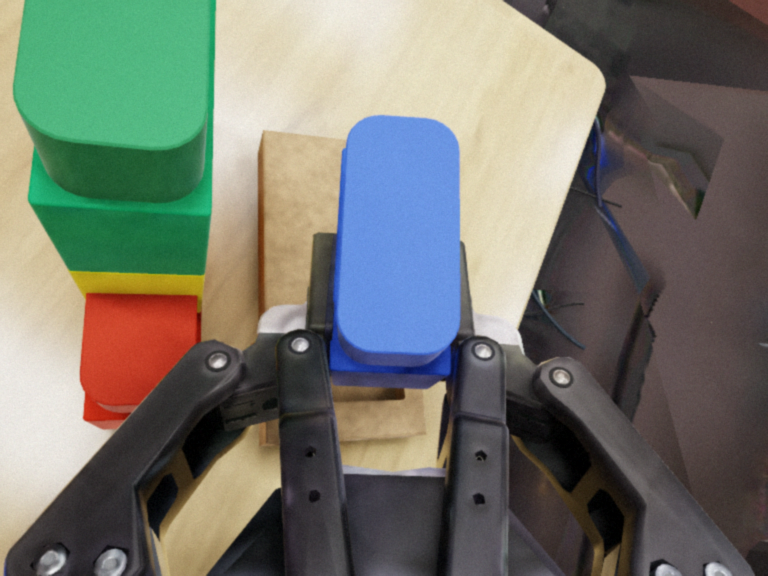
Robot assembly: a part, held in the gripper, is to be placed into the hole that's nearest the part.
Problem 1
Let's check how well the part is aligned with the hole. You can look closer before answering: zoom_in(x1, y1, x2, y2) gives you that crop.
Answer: zoom_in(230, 110, 580, 460)
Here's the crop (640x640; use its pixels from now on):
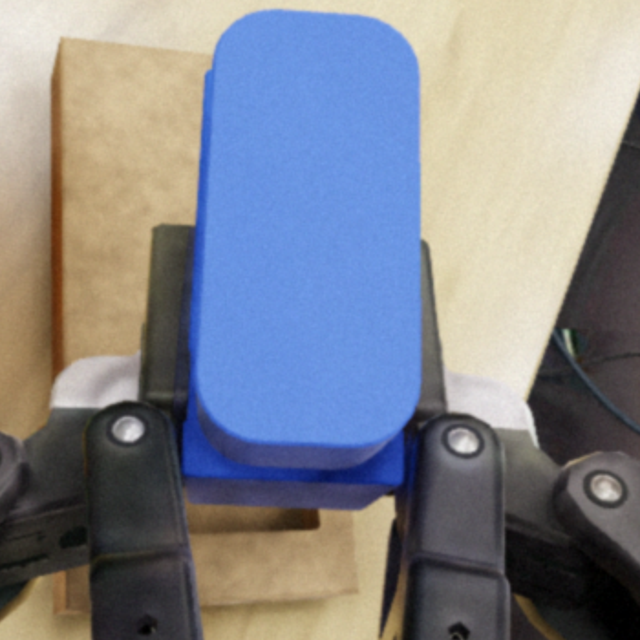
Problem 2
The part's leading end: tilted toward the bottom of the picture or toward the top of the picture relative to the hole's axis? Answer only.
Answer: Up
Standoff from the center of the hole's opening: 29.8 mm
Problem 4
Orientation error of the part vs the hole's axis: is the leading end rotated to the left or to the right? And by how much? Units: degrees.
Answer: Right, 14.8 deg
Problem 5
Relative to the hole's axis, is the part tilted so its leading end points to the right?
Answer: Yes
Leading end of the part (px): [282, 332]
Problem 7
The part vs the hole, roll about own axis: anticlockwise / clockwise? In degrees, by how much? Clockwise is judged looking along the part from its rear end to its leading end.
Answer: Clockwise, 5.6 deg
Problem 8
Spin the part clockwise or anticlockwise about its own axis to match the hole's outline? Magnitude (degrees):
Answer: Anticlockwise, 5.6 deg
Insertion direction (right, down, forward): [-0.32, 0.29, 0.90]
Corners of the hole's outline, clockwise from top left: [150, 225], [297, 234], [320, 529], [161, 535]
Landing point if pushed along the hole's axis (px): [236, 373]
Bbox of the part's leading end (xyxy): [186, 168, 368, 511]
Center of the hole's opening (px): [234, 374]
